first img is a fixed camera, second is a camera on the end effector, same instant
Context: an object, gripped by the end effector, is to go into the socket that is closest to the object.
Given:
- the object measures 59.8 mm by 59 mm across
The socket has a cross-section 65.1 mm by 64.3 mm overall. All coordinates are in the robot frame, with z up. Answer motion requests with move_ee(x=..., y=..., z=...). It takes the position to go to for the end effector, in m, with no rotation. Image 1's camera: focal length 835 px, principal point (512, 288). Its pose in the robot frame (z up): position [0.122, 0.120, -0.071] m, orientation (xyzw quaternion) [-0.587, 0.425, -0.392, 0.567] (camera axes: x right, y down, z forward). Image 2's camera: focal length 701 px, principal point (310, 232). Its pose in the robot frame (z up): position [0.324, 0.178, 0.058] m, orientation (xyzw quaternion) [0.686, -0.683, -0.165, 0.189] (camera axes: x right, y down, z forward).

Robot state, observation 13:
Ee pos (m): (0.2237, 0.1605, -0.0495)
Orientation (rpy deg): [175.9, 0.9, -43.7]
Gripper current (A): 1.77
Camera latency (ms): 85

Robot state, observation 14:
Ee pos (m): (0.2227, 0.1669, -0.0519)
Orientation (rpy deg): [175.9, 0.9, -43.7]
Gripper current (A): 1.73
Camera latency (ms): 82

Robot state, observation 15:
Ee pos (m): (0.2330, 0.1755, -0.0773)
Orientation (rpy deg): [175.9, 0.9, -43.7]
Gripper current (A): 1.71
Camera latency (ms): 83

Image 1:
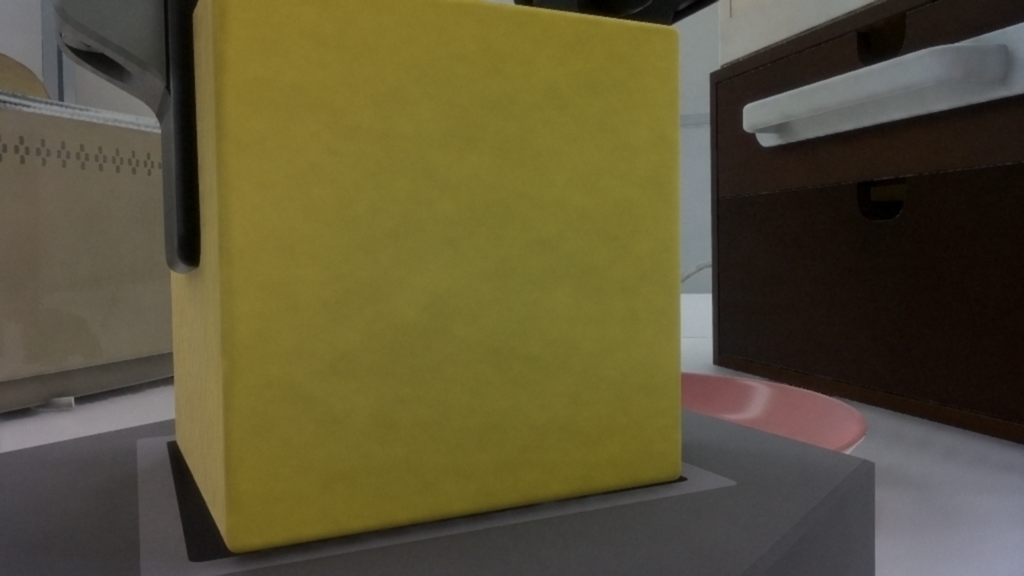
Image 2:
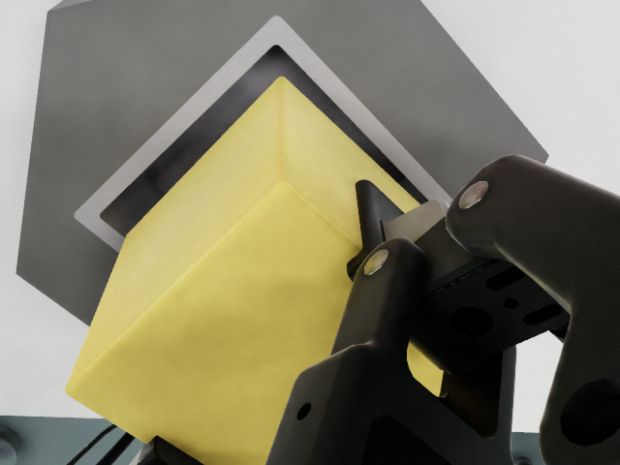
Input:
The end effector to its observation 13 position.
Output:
move_ee(x=0.2237, y=0.1605, z=-0.0495)
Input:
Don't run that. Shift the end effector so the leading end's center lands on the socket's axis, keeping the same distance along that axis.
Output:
move_ee(x=0.2364, y=0.1785, z=-0.0773)
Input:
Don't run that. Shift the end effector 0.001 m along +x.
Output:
move_ee(x=0.2340, y=0.1755, z=-0.0773)
